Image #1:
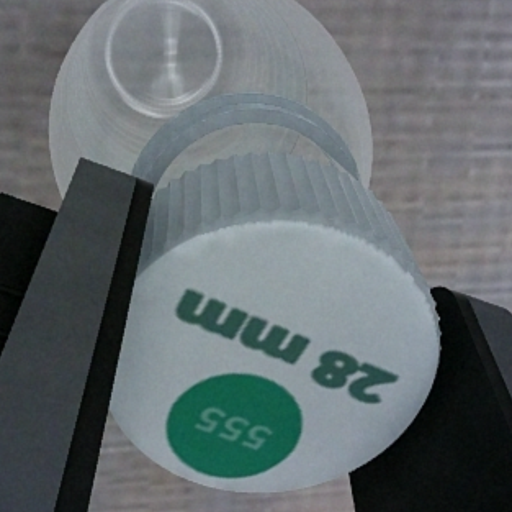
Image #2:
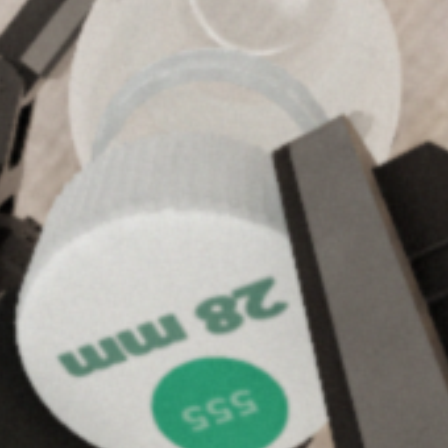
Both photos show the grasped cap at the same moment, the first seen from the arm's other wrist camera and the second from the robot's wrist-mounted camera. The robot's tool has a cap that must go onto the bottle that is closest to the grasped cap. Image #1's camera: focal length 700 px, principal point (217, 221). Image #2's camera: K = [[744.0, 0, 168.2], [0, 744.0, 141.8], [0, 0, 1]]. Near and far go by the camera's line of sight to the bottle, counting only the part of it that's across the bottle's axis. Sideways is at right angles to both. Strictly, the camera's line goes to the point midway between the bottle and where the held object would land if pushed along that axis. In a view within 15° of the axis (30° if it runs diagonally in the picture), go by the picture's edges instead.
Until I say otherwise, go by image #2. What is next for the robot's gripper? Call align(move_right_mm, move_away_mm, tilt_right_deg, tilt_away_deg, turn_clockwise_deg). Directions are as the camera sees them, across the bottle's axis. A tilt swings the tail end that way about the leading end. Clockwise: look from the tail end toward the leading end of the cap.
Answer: align(-0.2, -2.3, -6, -8, 0)
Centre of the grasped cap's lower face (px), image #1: (258, 291)
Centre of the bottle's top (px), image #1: (269, 262)
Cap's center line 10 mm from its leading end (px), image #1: (269, 350)
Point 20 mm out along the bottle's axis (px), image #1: (315, 350)
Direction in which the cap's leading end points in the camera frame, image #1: [-0.04, -0.44, 0.89]
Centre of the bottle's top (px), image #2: (200, 224)
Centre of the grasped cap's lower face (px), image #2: (191, 265)
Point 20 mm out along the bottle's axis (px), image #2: (174, 322)
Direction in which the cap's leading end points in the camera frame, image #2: [0.08, -0.44, 0.89]
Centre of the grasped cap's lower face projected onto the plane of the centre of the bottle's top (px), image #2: (197, 244)
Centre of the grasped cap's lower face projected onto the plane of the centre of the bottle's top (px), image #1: (250, 272)

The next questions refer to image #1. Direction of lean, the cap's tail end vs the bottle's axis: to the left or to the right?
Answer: Left

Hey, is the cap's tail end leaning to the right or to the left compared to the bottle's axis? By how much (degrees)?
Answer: Left, 8 degrees
